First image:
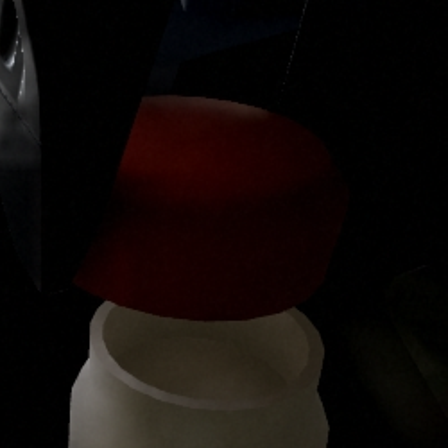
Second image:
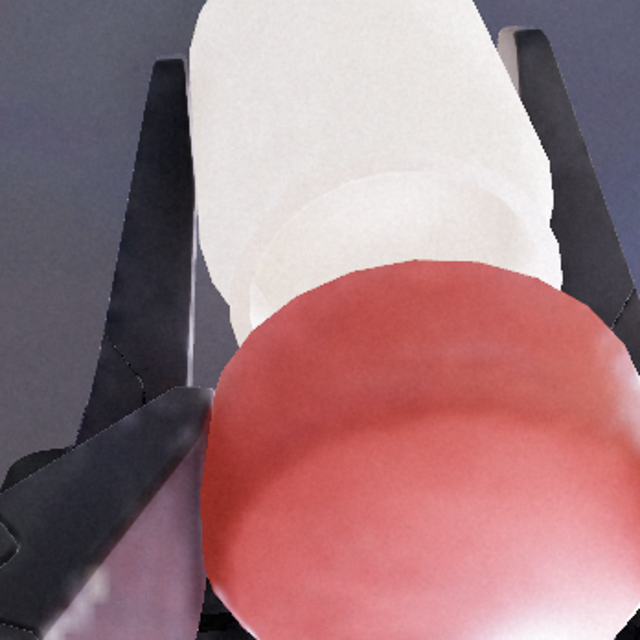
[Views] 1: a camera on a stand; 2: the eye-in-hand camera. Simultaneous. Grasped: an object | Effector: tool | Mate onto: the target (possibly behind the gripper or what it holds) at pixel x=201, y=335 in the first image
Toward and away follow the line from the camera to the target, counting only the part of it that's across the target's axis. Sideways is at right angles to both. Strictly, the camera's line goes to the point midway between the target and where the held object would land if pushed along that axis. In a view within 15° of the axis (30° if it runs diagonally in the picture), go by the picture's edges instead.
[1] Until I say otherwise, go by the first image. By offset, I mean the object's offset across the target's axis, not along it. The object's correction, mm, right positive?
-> 5 mm
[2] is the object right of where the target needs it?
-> no
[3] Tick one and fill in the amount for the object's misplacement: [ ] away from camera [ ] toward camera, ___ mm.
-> Away from camera, 5 mm
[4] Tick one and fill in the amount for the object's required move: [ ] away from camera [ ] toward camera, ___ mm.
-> Toward camera, 5 mm
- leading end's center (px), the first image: (173, 240)
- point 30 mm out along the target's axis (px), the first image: (222, 160)
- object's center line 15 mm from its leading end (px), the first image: (192, 151)
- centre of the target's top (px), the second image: (396, 300)
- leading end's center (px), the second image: (424, 445)
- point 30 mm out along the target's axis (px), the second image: (450, 516)
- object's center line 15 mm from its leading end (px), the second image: (437, 561)
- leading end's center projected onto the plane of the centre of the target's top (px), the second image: (402, 356)
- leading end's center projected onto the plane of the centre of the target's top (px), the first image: (167, 312)
